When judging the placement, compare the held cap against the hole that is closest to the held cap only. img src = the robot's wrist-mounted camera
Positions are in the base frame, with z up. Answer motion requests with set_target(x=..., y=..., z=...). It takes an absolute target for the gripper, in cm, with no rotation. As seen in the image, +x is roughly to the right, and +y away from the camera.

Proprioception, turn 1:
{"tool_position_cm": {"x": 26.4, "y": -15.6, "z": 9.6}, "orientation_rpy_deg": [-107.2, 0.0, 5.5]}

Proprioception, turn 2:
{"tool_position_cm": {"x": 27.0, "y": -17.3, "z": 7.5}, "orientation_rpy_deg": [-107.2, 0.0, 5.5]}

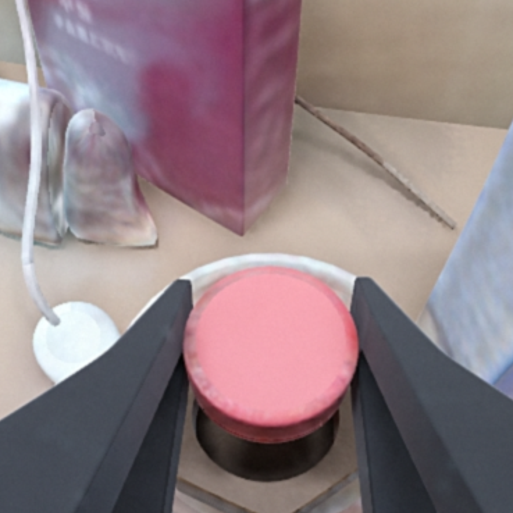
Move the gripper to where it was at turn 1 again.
set_target(x=26.4, y=-15.6, z=9.6)
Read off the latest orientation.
[-107.2, 0.0, 5.5]
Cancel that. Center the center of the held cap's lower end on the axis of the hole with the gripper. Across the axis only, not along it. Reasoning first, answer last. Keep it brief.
Now at {"x": 27.0, "y": -17.3, "z": 7.5}
Move by {"x": 0.0, "y": -0.2, "z": 0.0}
x: 27.0 + 0.0 = 27.0
y: -17.3 - 0.2 = -17.5
z: 7.5 + 0.0 = 7.5
So: set_target(x=27.0, y=-17.5, z=7.5)
